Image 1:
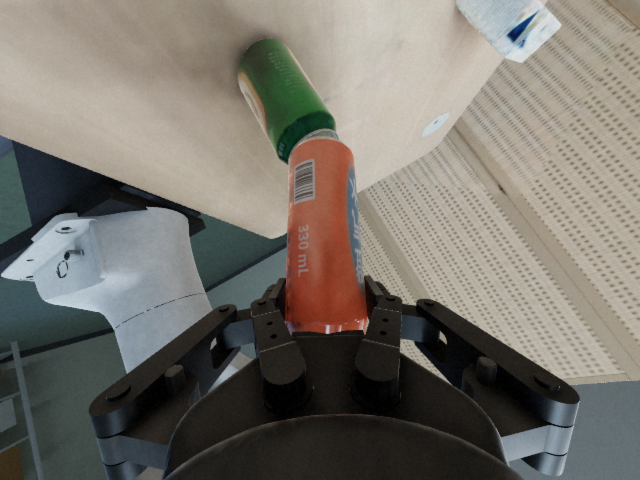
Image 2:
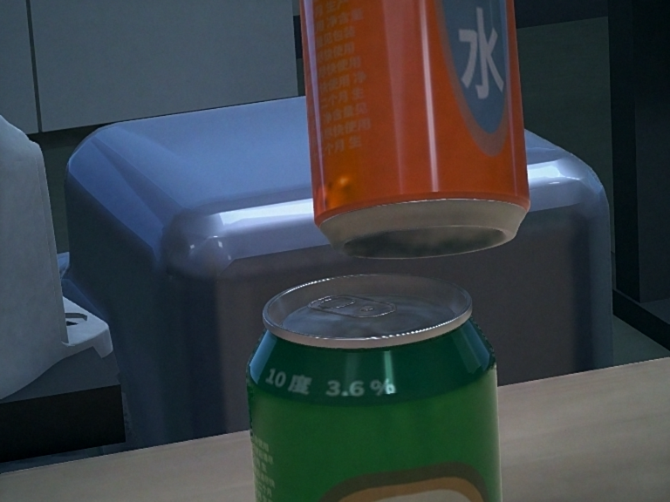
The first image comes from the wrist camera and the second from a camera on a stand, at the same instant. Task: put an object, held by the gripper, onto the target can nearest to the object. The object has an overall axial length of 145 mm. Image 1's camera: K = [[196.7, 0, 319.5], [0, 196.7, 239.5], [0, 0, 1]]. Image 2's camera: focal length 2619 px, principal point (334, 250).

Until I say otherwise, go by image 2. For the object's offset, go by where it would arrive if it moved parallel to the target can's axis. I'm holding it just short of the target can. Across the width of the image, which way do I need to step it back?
To the left.
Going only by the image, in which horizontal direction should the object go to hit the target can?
Leftward
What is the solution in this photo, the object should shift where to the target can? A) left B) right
A
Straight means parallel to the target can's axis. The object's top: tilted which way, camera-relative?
Away from the camera.
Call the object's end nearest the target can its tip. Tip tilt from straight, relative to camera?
27° toward the camera.
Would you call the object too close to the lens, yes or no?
No
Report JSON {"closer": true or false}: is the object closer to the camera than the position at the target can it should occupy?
{"closer": false}
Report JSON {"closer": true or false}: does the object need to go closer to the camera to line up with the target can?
{"closer": true}
